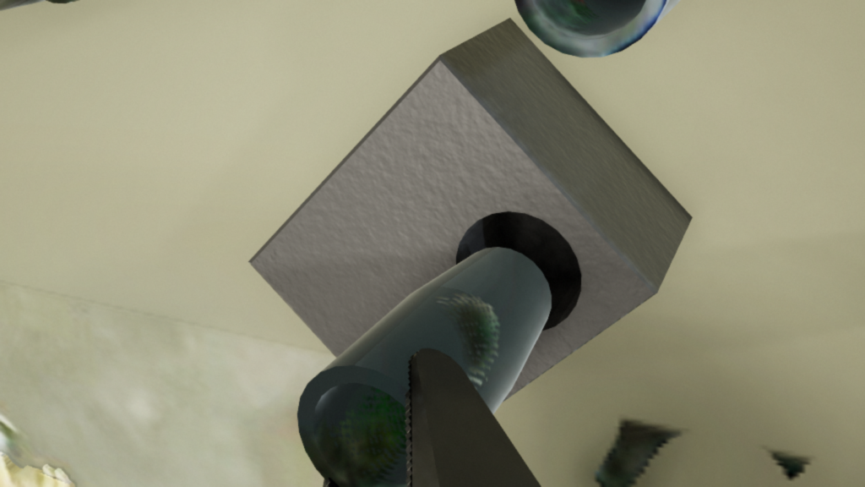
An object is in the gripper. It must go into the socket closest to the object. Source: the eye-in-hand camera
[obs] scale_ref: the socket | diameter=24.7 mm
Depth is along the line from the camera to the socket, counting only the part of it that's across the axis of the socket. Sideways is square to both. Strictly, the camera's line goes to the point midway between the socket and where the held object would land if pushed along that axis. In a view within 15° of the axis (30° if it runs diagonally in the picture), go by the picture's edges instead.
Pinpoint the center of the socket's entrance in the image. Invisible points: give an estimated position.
(516, 273)

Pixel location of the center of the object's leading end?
(503, 293)

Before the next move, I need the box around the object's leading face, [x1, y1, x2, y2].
[457, 246, 552, 340]

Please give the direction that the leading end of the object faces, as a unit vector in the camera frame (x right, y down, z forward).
[0.43, -0.35, 0.83]

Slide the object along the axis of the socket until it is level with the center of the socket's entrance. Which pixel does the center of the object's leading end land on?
(509, 286)

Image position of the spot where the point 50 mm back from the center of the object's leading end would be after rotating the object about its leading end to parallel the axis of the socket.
(385, 443)

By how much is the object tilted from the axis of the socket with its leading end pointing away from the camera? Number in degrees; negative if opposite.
0

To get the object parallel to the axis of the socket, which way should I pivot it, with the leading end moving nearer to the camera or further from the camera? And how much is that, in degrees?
0 degrees

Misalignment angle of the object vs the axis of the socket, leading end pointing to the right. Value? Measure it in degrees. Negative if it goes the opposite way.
+2

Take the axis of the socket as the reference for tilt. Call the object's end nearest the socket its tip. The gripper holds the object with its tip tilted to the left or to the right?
The tip is tilted to the right.

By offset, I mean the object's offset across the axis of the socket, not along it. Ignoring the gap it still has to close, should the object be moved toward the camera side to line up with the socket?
Yes

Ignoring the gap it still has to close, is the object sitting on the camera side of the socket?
No
